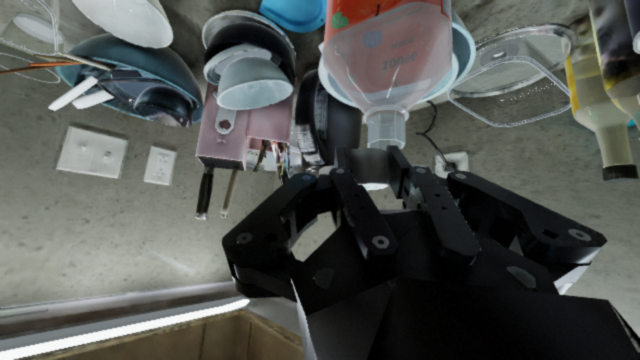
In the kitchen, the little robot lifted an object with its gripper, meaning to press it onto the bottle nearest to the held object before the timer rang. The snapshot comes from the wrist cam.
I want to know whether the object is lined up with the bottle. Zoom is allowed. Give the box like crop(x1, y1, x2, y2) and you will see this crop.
crop(310, 110, 430, 230)
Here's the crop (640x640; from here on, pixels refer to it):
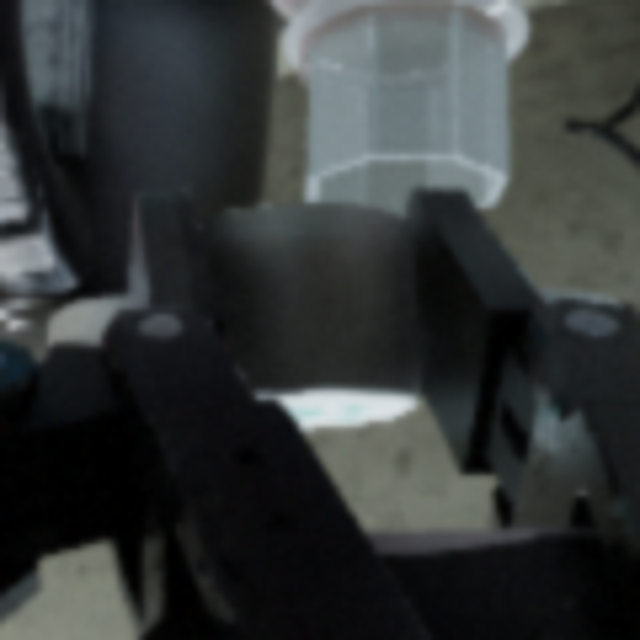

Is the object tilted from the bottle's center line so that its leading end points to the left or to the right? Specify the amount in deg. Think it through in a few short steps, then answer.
Leading end at (289, 239)
20 mm back along its center line: (295, 385)
If it were straight, that would be at (284, 384)
The difference has a component of 11.2 px to the right
At about 7.72 px/mm, that's 11.2 / 7.72 = 1.5 mm
Its rear end leans asin(1.5 / 20) = 4° that way, so its leading end points to the left
=> Left, 4 deg

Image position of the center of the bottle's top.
(402, 191)

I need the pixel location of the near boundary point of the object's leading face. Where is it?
(285, 200)

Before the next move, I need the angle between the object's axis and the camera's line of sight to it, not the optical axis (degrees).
73 deg

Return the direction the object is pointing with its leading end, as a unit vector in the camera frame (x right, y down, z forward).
[0.00, -0.98, 0.20]

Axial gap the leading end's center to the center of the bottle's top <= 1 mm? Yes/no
No

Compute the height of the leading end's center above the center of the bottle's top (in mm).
7.0 mm

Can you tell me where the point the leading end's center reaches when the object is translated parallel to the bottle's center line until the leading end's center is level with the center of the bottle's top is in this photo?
(291, 190)
